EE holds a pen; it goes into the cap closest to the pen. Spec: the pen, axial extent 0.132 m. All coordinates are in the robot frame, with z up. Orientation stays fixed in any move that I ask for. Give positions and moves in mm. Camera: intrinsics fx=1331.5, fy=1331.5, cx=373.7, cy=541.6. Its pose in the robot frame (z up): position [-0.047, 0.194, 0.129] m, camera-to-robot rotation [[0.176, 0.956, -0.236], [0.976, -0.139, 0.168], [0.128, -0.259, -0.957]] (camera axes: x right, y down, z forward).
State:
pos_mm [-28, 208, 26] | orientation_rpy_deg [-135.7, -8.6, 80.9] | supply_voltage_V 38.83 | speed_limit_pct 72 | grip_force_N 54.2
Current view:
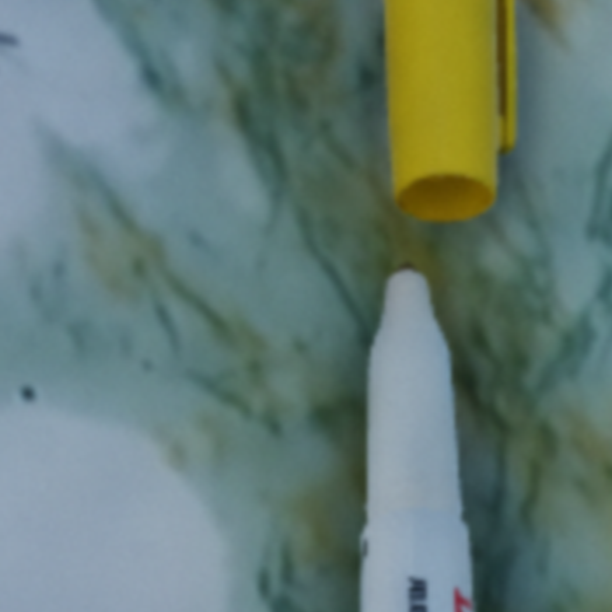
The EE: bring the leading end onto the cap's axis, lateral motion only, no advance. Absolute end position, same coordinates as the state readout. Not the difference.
[-27, 211, 30]

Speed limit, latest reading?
72%
